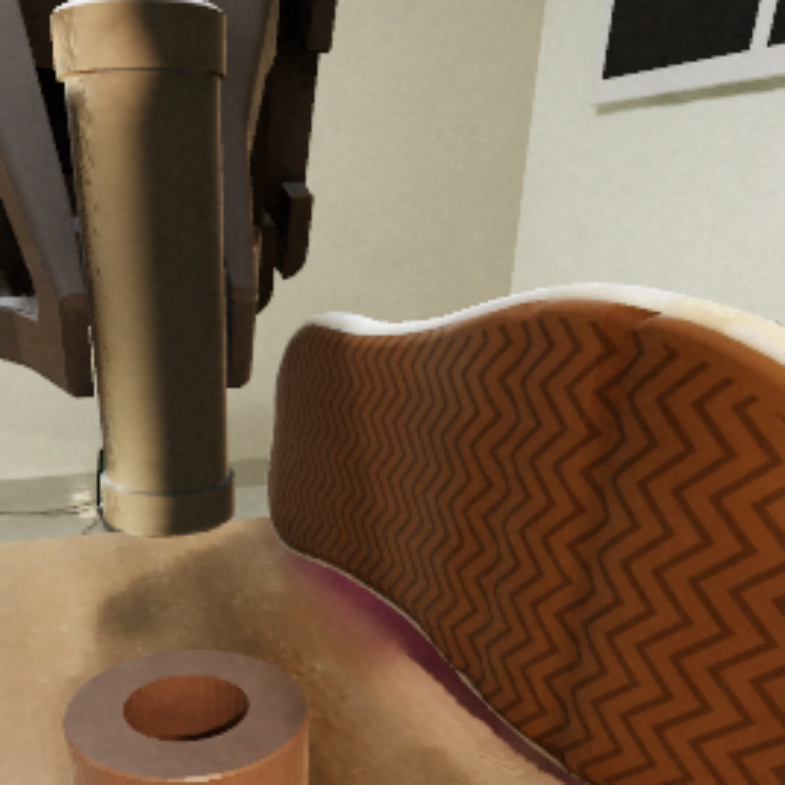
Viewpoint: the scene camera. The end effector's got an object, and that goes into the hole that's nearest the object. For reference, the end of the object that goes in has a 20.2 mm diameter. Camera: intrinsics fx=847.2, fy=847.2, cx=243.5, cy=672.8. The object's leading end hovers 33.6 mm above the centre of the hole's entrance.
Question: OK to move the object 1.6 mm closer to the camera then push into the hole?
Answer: Yes. It's already straight, so go ahead.
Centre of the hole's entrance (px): (186, 706)
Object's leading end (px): (170, 516)
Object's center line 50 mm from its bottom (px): (145, 133)
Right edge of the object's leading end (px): (235, 513)
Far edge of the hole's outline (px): (183, 674)
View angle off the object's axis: 71 degrees
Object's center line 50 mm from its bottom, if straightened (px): (143, 133)
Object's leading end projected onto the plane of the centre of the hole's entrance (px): (183, 701)
